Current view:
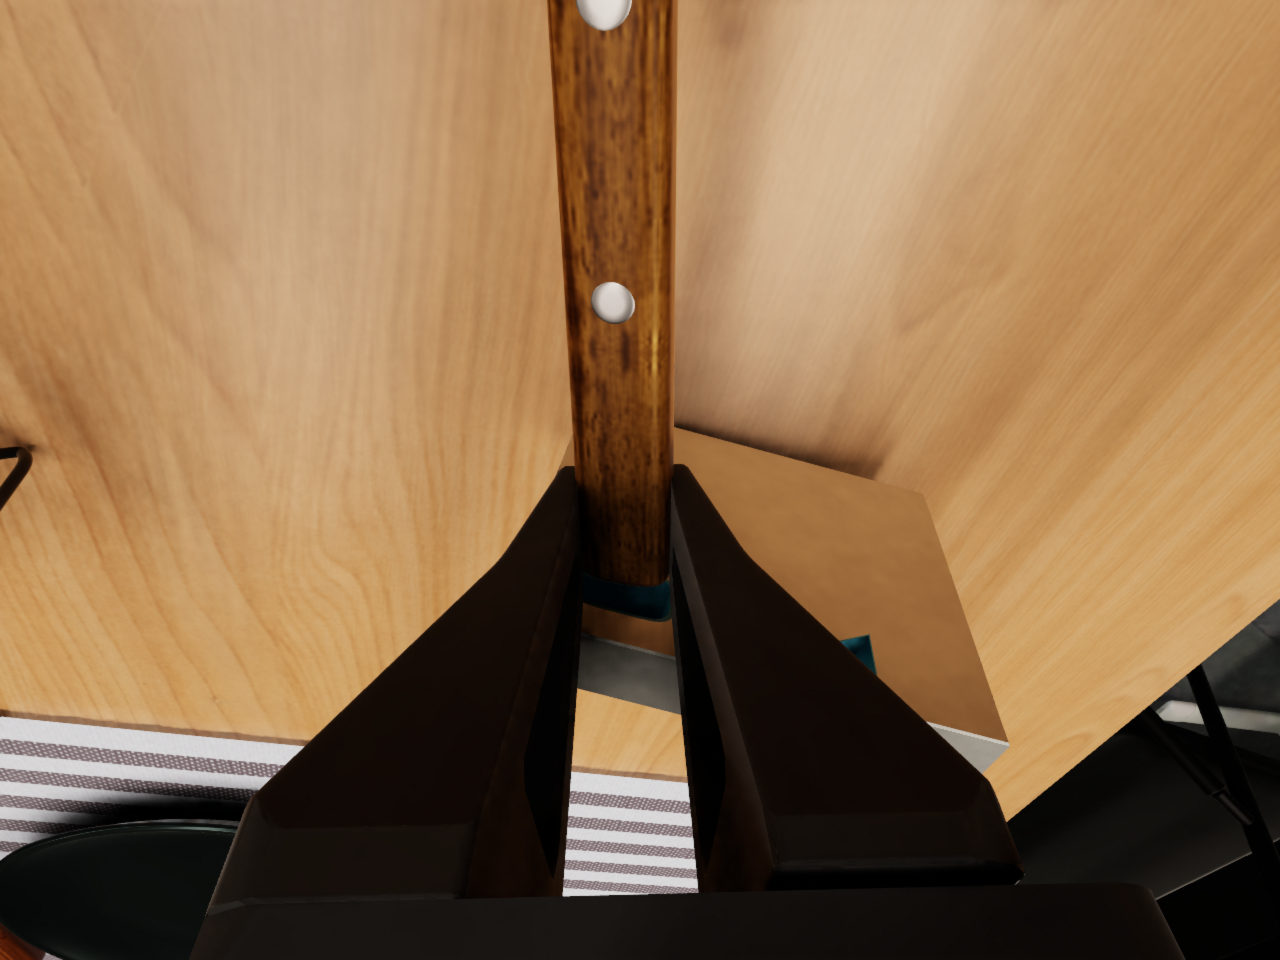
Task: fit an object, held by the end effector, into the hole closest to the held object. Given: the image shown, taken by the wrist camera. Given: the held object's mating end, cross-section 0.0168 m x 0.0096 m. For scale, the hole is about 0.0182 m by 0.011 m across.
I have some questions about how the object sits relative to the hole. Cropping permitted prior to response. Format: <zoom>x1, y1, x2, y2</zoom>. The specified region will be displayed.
<zoom>530, 330, 860, 660</zoom>
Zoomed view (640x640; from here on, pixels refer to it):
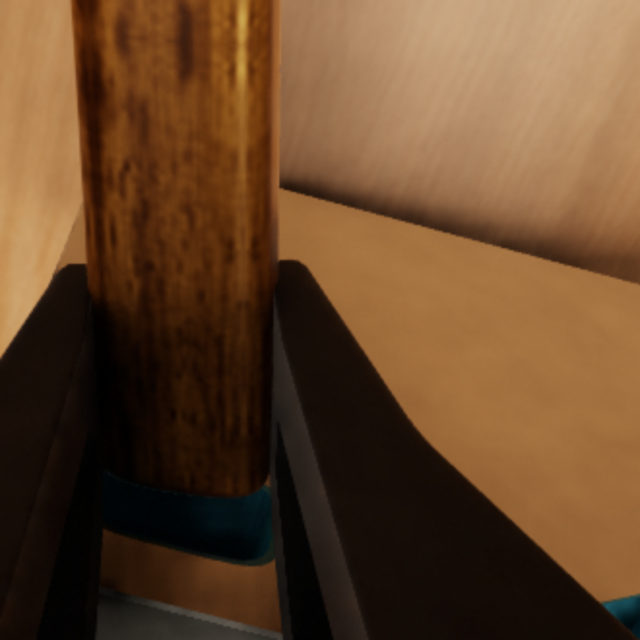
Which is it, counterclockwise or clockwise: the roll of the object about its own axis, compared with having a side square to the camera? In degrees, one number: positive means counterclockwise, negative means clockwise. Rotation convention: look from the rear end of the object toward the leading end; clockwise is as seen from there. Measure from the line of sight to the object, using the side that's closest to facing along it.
-13.2
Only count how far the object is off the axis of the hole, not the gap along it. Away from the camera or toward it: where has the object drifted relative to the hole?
Away from it
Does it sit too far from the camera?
Yes.
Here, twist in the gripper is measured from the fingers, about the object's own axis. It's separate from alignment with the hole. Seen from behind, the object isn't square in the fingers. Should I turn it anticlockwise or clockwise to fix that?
anticlockwise
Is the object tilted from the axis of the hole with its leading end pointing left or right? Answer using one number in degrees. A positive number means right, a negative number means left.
12.8
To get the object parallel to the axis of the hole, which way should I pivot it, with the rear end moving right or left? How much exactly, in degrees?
12.8° right
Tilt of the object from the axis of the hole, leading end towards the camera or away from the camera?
away
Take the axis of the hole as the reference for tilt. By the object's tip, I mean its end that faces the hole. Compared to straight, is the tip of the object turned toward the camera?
No
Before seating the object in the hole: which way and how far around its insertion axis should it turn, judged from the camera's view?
counterclockwise 3.4°
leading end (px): (188, 472)
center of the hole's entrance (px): (184, 504)
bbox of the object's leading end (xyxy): [114, 438, 261, 508]
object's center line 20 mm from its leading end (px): (184, 316)
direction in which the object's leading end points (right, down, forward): [0.01, 0.78, 0.62]
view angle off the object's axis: 43.8°
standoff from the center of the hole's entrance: 3 mm
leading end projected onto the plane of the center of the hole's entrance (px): (182, 491)
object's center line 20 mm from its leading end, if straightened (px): (235, 318)
